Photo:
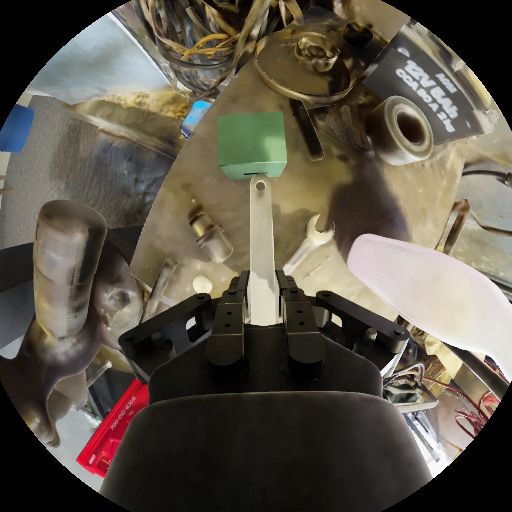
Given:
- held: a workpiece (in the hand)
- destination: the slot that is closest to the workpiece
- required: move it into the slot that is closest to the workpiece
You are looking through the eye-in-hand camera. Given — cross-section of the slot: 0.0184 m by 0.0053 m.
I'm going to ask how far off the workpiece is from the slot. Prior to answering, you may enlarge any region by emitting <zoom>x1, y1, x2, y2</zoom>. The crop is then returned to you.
<zoom>210, 140, 310, 240</zoom>
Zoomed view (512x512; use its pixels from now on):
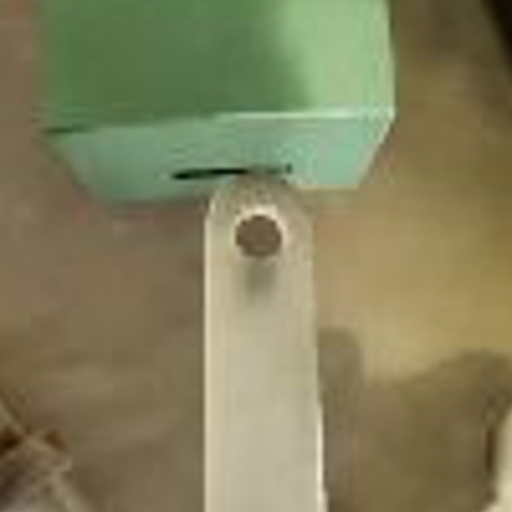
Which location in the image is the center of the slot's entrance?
[232, 172]
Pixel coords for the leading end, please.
[256, 171]
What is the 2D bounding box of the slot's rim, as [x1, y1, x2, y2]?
[170, 165, 294, 179]
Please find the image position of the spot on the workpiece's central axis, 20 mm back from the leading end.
[260, 303]
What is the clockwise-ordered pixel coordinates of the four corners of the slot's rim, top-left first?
[170, 172], [294, 165], [293, 172], [173, 179]
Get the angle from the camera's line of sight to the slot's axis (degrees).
77
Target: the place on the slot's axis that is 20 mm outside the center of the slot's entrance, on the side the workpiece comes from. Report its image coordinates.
[239, 300]
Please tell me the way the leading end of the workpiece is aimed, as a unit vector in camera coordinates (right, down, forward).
[-0.03, -0.98, -0.19]
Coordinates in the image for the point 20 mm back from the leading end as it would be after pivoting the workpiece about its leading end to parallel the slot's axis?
[264, 303]
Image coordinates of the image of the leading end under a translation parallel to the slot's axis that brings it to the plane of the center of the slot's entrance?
[256, 164]
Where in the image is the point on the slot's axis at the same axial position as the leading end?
[233, 178]
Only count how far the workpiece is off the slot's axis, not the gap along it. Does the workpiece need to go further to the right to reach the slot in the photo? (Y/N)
N
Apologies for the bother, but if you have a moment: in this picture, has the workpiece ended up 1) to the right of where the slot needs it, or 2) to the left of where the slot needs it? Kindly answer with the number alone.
1
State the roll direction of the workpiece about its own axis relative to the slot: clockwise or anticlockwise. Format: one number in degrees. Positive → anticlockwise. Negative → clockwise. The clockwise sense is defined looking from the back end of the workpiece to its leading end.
-1
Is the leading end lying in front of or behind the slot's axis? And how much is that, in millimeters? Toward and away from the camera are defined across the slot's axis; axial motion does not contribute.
Unclear from this view: probably between 7.0 mm in front and 8.0 mm behind. I'd look again from closer, or from another side.
